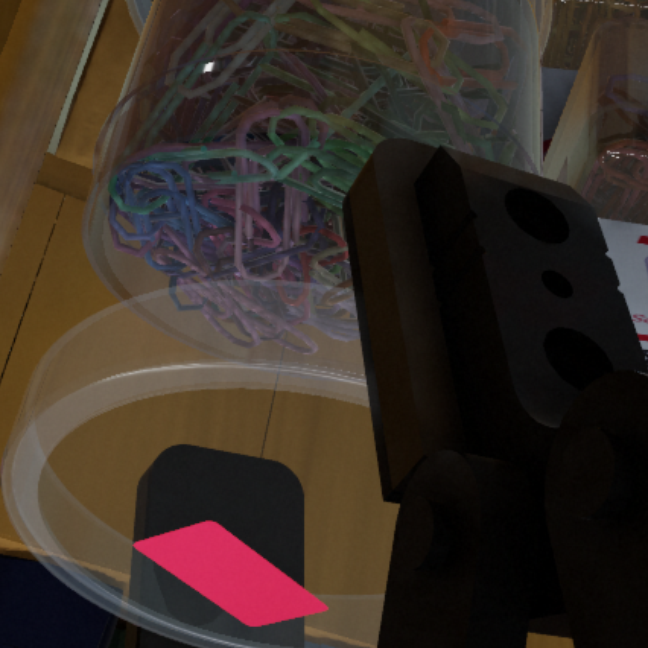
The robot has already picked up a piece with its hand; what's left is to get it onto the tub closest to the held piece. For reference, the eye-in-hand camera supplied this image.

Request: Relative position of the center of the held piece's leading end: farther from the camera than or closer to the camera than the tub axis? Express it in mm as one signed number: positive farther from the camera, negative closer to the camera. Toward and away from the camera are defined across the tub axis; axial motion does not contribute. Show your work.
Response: Leading end at (297, 466), tub at (306, 277)
Gap along the axis ≈ 28.3 mm
Pushed straight on, it lands at (330, 252)
Its miss has a component of 28.0 px closer to the camera
Scale that way ≈ 4.3 px/mm
Offset = 28.0 / 4.3 = 6.5 mm
Final answer: -6.5
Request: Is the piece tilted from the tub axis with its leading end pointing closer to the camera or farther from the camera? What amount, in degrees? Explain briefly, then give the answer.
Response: Leading end at (297, 466)
10 mm back along its center line: (285, 545)
If it were straight, that would be at (283, 553)
The difference has a component of 5.8 px closer to the camera
At about 3.06 px/mm, that's 5.8 / 3.06 = 1.9 mm
Its rear end leans asin(1.9 / 10) = 11° that way, so its leading end points farther from the camera
Final answer: Farther, 11°
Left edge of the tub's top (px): (101, 244)
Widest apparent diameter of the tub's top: 419 px
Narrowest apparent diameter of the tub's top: 222 px
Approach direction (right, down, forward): [0.13, -0.86, 0.49]
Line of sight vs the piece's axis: 57°
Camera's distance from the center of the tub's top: 14.8 cm
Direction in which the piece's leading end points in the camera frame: [0.11, -0.75, 0.65]
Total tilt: 11°
